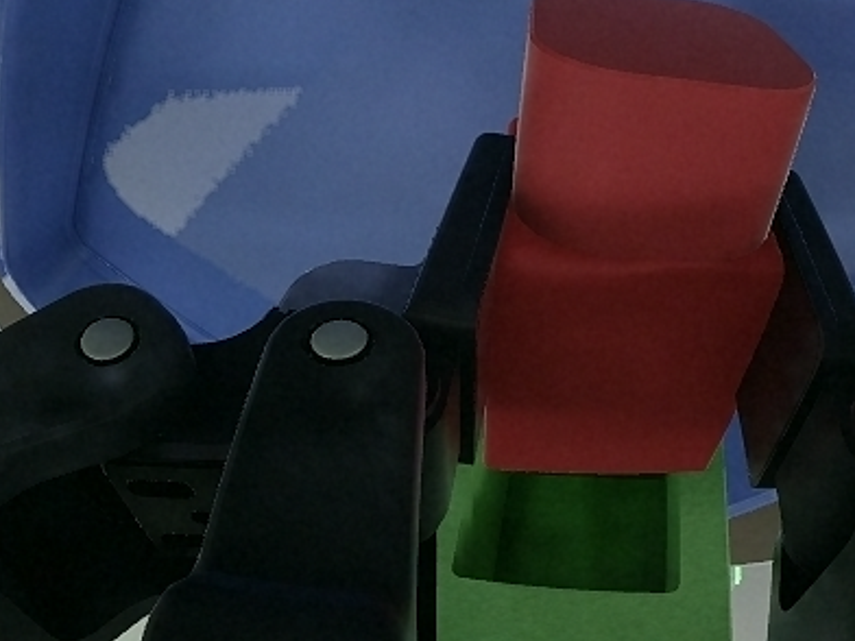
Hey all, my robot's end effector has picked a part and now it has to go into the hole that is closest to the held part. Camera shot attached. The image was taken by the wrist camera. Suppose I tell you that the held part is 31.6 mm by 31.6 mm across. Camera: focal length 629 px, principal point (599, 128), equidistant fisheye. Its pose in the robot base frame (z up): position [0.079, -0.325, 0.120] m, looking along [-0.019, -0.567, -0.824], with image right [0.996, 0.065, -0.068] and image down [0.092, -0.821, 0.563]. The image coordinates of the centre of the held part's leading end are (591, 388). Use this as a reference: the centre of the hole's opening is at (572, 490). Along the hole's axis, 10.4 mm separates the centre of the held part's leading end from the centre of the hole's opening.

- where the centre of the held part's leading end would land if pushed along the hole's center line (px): (593, 420)
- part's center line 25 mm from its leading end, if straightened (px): (584, 282)

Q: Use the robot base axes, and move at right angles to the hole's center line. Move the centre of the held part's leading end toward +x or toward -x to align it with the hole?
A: -x

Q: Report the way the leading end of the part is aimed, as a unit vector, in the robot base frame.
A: [-0.08, -0.99, 0.14]

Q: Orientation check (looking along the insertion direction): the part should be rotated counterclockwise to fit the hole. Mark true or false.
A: False

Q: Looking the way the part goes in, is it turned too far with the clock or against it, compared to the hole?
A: Against it

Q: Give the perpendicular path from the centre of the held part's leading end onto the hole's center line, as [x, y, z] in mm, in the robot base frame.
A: [-2.3, -0.2, 13.2]

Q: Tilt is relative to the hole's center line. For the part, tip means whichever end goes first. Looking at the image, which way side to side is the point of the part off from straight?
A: Left

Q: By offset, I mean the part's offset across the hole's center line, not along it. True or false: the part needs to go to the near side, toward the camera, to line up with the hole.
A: True

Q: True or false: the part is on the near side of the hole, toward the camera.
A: False

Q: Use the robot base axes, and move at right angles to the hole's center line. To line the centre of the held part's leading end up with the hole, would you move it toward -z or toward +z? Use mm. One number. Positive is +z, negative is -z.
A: 13.2

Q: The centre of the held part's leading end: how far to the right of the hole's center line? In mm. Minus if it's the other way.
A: 4.5

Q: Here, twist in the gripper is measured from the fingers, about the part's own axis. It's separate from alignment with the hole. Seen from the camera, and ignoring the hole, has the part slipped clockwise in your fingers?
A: No

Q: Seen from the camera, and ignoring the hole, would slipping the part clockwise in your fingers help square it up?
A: Yes

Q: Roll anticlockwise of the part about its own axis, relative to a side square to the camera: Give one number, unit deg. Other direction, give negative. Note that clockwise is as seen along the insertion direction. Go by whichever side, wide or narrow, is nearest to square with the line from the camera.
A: 13.7

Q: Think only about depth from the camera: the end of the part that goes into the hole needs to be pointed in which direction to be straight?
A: Away from the camera

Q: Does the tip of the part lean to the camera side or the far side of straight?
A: It leans to the camera side, by 6.2°.
